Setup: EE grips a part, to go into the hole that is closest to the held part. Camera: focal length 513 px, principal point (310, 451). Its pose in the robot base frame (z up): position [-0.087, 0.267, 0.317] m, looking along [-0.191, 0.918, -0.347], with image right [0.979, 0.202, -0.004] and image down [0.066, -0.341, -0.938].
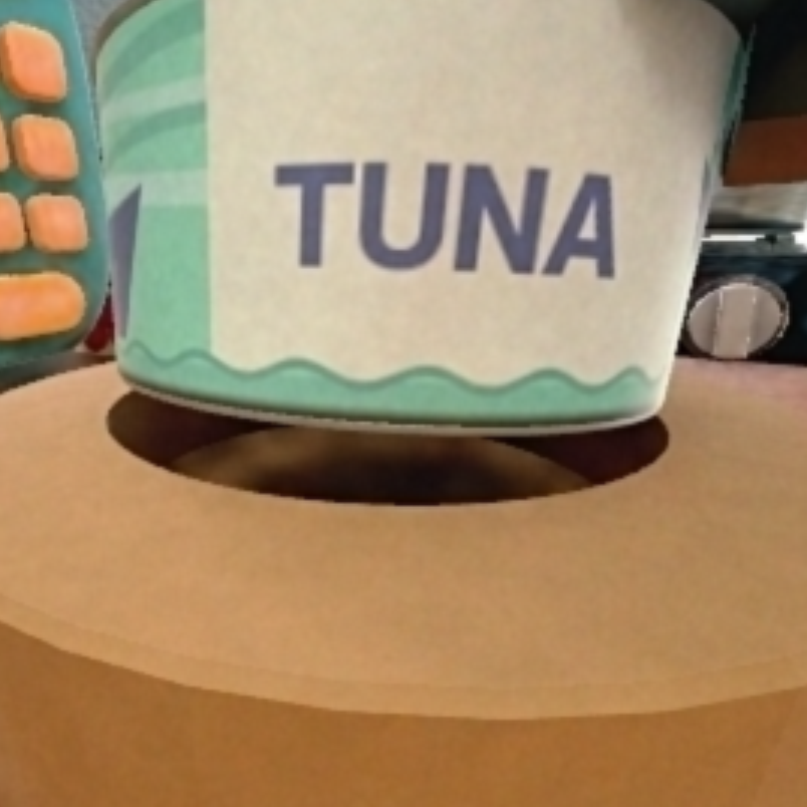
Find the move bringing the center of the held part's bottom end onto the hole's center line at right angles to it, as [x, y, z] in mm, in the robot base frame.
[-0.4, 0.2, 0.0]

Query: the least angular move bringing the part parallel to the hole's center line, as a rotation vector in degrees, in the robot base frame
[3, -1, 0]

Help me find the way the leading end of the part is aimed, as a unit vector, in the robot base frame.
[-0.02, -0.06, -1.00]

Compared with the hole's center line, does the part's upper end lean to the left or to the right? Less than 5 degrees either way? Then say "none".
none

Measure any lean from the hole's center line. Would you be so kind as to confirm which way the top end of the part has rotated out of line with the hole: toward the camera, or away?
Away

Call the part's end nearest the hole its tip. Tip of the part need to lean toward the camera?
No

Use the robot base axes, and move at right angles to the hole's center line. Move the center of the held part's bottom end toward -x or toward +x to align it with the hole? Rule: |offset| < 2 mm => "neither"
neither

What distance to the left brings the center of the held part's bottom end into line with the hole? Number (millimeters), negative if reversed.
0.4
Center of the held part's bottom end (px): (375, 378)
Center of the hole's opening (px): (371, 394)
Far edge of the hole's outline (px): (374, 353)
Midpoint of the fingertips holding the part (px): (681, 159)
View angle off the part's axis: 81 degrees
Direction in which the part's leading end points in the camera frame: [-0.02, 0.96, 0.29]
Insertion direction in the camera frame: [0.00, 0.94, 0.35]
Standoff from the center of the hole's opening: 2.4 mm
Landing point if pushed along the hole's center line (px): (374, 395)
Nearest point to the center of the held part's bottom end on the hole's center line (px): (372, 377)
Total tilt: 4 degrees
